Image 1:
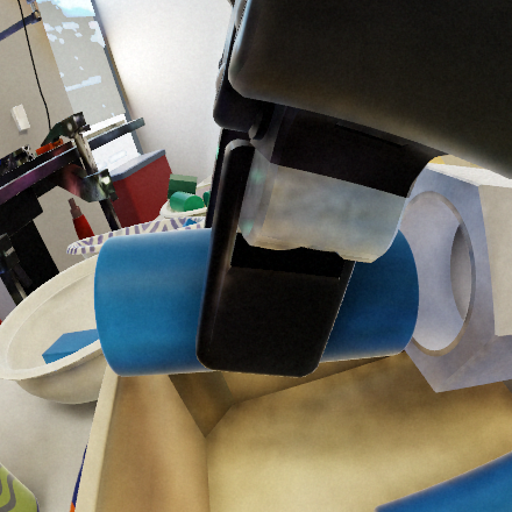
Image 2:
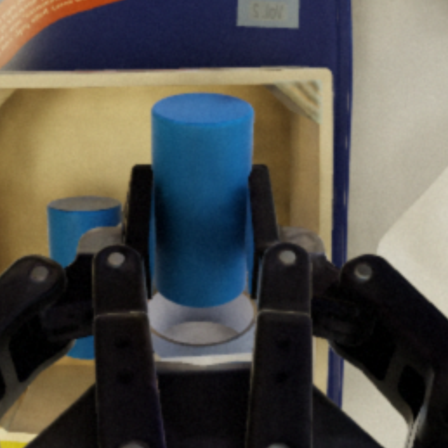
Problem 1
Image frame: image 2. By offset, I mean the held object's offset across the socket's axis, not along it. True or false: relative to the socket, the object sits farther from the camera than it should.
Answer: True

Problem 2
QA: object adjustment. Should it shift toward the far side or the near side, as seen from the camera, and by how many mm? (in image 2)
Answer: Near side, 3.5 mm
